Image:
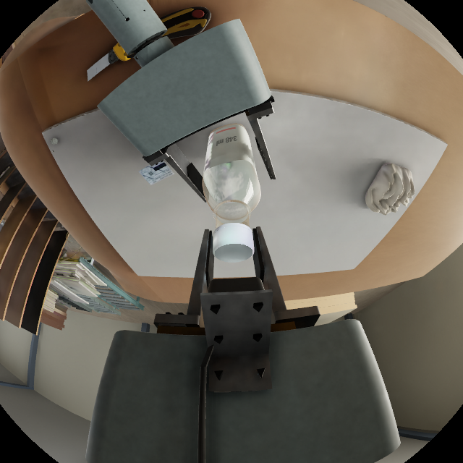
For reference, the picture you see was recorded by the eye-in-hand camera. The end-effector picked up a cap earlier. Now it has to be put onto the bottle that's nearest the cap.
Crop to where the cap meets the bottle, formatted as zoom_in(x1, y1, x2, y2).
zoom_in(170, 200, 270, 300)
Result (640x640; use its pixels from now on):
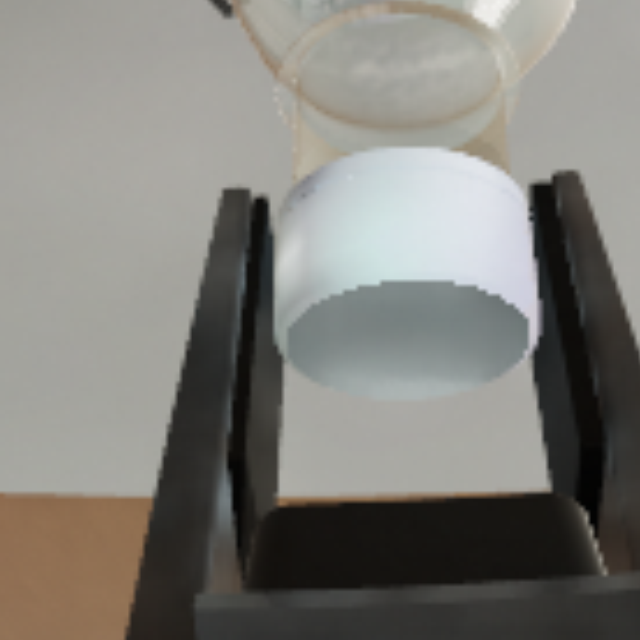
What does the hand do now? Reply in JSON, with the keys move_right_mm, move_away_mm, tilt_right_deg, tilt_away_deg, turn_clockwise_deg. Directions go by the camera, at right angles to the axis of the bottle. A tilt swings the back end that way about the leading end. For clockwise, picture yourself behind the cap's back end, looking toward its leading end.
{"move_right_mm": 0.0, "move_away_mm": 0.1, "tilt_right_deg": -1, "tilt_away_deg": -1, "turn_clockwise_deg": 0}
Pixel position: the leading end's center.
(403, 224)
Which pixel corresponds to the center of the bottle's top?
(402, 189)
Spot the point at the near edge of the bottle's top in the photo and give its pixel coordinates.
(399, 118)
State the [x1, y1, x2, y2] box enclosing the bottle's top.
[294, 119, 510, 250]
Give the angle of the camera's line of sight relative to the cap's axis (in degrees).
55°
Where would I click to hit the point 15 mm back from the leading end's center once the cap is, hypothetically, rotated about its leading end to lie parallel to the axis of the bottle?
(406, 310)
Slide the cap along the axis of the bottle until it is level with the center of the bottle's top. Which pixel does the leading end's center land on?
(402, 188)
